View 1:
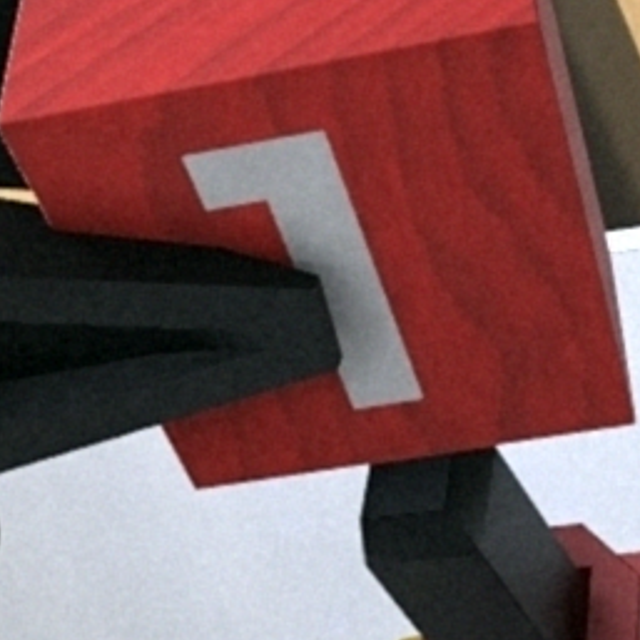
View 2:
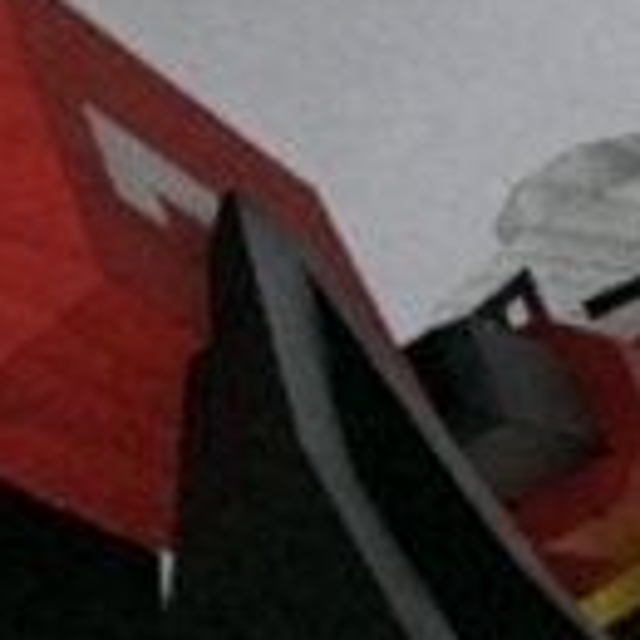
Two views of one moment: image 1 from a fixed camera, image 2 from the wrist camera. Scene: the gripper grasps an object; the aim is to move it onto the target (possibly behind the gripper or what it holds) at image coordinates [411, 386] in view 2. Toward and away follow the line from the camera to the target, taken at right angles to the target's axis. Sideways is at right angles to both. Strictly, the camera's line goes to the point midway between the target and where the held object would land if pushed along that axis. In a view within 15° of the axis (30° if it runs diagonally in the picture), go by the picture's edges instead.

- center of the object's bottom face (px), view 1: x=407, y=373
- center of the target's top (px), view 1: x=408, y=475
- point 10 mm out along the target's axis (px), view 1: x=362, y=411
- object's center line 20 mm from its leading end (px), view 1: x=354, y=232
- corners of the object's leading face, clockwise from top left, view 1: x=205, y=326, x=611, y=259, x=637, y=426, x=194, y=492
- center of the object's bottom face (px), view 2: x=313, y=390
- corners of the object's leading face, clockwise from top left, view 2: x=175, y=301, x=316, y=187, x=479, y=493, x=309, y=617
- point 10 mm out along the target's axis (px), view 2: x=356, y=368
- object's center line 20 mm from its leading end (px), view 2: x=176, y=309
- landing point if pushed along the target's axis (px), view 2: x=349, y=401
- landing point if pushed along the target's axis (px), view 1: x=435, y=414

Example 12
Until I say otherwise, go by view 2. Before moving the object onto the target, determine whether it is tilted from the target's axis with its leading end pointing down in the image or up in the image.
down

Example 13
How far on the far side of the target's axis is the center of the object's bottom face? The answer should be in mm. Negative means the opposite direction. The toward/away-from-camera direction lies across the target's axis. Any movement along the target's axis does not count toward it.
6.0

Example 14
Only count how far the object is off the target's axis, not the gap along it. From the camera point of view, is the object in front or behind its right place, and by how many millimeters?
Behind, 6.0 mm

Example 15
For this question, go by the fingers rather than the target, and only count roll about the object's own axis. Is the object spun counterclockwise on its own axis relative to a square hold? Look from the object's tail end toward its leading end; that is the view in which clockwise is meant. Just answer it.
yes

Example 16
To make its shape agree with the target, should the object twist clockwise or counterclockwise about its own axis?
clockwise

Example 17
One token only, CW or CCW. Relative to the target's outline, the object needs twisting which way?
CW

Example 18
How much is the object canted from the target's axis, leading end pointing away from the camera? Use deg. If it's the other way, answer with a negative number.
-7

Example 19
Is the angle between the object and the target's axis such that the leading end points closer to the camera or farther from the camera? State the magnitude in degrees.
7° closer

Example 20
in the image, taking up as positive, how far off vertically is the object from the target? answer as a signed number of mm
-3.1 mm

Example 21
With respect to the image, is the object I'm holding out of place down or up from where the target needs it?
down
